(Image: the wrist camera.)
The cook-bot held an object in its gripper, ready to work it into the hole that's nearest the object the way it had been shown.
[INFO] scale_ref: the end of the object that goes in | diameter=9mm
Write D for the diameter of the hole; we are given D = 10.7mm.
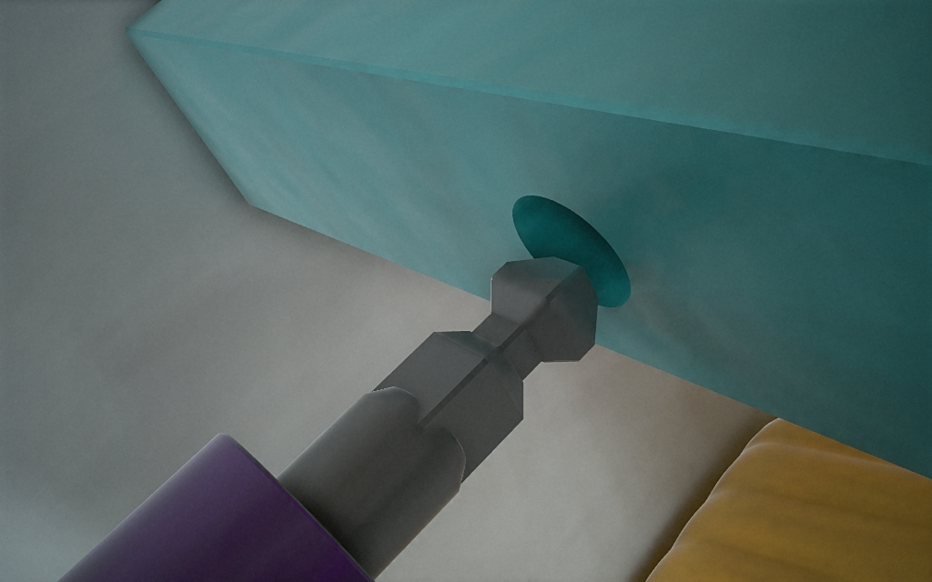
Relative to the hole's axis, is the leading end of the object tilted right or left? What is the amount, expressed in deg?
2 deg right
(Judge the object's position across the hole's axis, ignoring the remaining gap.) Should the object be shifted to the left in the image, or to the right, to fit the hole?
It should be shifted to the left.
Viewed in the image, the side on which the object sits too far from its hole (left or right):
Right
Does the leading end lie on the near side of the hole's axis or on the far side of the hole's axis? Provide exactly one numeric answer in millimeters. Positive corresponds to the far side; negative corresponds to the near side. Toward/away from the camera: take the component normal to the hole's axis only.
0.3
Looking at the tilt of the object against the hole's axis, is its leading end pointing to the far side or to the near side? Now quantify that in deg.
1 deg to the near side
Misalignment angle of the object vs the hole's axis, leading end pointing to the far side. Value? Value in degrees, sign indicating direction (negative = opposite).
-1
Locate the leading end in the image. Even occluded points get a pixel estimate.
[577, 275]
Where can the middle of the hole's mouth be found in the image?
[569, 252]
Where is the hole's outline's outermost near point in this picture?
[592, 226]
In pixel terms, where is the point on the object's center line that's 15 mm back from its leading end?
[430, 422]
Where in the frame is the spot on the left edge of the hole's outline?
[514, 202]
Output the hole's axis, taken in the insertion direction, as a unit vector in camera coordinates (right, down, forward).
[0.66, -0.68, 0.34]
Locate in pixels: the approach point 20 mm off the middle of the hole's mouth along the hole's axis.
[377, 458]
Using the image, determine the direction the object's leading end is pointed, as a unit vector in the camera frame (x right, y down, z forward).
[0.69, -0.66, 0.31]
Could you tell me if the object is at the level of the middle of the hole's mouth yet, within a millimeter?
yes
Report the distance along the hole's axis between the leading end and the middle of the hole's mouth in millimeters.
0.8 mm
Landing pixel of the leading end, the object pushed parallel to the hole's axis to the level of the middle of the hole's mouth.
[584, 268]
